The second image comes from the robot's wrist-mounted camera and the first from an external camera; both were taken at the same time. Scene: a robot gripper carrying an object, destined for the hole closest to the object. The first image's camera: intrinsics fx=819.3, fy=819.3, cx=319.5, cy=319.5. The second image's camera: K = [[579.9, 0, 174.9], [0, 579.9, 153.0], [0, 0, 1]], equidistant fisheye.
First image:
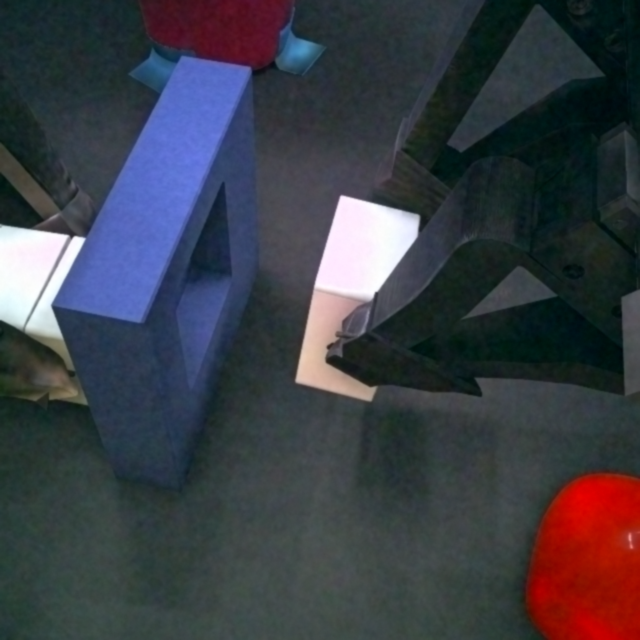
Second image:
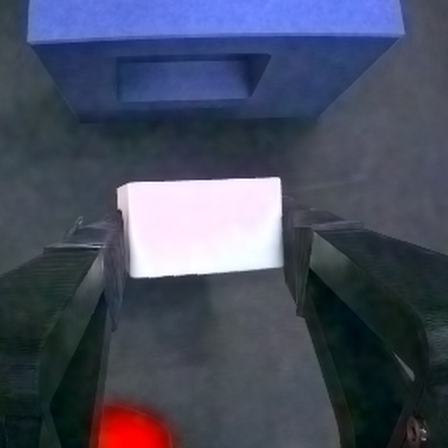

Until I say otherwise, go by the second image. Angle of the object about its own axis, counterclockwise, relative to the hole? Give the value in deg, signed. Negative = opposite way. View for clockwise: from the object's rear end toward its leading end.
-8
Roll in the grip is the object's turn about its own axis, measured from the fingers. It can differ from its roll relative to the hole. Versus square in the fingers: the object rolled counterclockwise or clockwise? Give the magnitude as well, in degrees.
Clockwise, 9 deg
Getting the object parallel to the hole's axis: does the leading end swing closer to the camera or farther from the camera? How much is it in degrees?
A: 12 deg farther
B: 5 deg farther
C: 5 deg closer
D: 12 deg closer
B
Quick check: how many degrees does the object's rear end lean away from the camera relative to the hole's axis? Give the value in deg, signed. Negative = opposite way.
5
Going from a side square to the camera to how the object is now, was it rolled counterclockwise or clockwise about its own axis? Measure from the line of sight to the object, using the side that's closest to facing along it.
Clockwise
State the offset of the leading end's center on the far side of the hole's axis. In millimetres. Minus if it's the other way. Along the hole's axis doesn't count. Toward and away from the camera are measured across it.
-8.6
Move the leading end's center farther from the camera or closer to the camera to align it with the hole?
Farther
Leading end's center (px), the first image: (317, 288)
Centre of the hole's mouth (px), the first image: (206, 287)
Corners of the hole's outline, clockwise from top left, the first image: (224, 175), (232, 279), (190, 395), (173, 298)
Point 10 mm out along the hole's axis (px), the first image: (242, 294)
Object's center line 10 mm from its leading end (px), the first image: (355, 297)
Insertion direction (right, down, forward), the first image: [-0.98, -0.19, 0.10]
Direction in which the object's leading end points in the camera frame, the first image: [-0.97, -0.24, 0.02]
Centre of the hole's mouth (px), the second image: (186, 80)
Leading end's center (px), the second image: (192, 183)
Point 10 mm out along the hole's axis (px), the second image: (187, 114)
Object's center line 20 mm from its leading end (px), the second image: (195, 260)
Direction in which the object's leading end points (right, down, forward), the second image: [-0.04, -1.00, 0.09]
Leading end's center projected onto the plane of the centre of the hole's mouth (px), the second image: (187, 70)
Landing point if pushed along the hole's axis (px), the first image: (204, 267)
